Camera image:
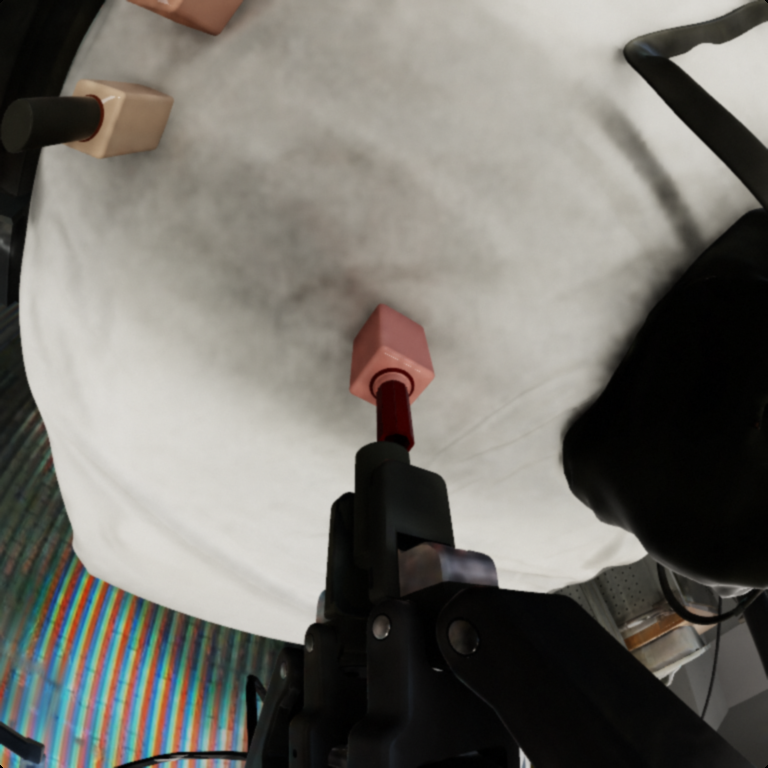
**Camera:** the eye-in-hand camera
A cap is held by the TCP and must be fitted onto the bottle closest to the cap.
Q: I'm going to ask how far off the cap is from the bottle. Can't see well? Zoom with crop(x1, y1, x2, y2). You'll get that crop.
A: crop(310, 380, 420, 490)
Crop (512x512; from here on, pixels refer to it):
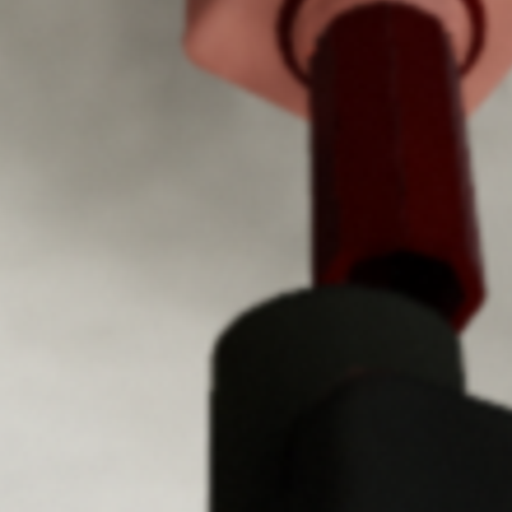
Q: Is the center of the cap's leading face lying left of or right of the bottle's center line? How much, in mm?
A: Left, 4.6 mm
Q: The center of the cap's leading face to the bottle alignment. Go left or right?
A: Right
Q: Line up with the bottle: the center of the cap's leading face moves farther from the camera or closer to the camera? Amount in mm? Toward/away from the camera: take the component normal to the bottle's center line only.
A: Farther, 4.2 mm
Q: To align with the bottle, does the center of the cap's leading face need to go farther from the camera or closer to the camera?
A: Farther
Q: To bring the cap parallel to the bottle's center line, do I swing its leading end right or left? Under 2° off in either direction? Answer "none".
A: none
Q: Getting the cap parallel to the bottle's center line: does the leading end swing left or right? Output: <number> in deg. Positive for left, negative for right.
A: 0
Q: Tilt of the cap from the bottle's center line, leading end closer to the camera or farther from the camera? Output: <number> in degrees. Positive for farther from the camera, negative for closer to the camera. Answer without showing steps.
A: -5
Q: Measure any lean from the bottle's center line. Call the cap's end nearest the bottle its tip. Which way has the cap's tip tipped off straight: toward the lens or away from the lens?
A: Toward the lens, by 5°.
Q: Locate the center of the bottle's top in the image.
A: [399, 297]
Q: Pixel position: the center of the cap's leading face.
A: [336, 362]
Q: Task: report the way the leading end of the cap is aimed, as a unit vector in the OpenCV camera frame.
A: [-0.03, -0.66, 0.75]
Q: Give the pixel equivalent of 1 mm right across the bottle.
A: 13.8
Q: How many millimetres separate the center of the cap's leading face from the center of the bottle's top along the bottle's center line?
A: 10.0 mm
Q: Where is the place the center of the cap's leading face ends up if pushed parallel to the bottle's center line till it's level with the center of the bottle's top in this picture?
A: [333, 258]
